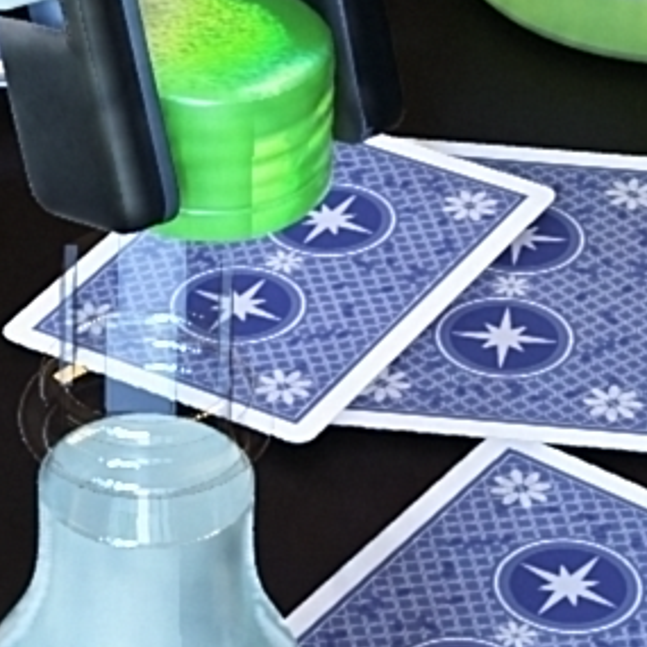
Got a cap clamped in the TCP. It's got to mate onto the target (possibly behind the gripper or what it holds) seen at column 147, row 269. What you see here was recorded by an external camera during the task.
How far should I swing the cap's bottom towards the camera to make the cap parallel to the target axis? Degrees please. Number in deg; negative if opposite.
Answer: -0.7

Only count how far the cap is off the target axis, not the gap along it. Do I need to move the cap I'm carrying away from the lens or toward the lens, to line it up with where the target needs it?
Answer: I need to move it away from the lens.

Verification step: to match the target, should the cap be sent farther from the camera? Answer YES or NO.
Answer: YES
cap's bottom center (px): (211, 174)
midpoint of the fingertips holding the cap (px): (223, 168)
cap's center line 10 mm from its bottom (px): (212, 95)
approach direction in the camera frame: [0.01, 0.75, 0.66]
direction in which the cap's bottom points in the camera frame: [0.02, 0.76, 0.65]

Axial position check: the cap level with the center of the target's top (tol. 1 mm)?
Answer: no
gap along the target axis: 19 mm
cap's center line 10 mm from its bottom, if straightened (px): (213, 96)
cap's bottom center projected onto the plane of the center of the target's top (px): (209, 317)
